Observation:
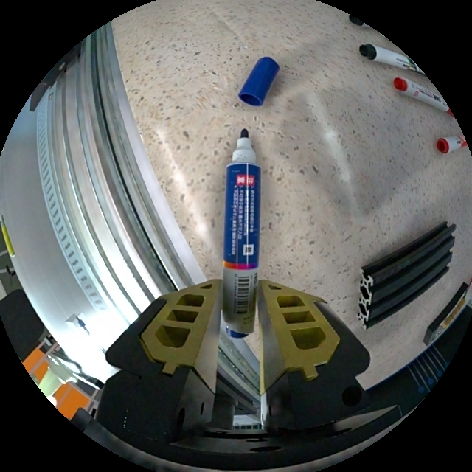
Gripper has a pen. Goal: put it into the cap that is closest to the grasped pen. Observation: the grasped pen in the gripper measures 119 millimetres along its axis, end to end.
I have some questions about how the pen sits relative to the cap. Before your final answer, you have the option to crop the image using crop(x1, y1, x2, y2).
crop(190, 50, 300, 160)
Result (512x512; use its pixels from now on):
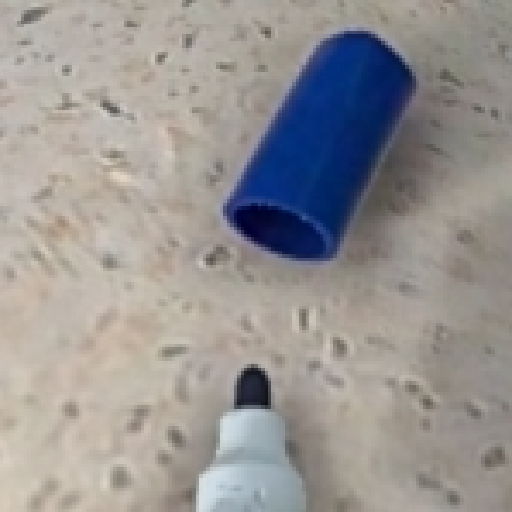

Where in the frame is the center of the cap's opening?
(279, 231)

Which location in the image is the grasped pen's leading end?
(253, 366)

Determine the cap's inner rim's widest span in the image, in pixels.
99 px

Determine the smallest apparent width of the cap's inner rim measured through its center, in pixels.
42 px

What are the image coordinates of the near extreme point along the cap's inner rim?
(288, 211)

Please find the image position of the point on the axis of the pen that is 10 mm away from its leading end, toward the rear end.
(252, 437)

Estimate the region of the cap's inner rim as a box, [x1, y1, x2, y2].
[233, 203, 326, 257]

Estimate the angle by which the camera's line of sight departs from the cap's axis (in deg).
62.8°

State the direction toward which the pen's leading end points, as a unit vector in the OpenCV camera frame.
[0.03, -0.99, -0.10]

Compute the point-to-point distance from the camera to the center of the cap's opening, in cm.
11.1 cm

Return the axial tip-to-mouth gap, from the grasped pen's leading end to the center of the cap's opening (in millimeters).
20 mm

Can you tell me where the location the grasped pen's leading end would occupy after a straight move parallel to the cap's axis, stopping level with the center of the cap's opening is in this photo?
(312, 241)

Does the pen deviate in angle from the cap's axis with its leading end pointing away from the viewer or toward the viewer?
Away

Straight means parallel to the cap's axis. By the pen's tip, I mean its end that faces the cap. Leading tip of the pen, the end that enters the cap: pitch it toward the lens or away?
Toward the lens

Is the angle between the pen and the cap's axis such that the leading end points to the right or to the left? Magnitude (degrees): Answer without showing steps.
Left, 18.7°

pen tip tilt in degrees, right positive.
-18.7

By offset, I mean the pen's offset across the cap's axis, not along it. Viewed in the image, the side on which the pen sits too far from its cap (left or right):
Right

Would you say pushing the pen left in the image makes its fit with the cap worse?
No

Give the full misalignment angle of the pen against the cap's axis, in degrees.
23.7°
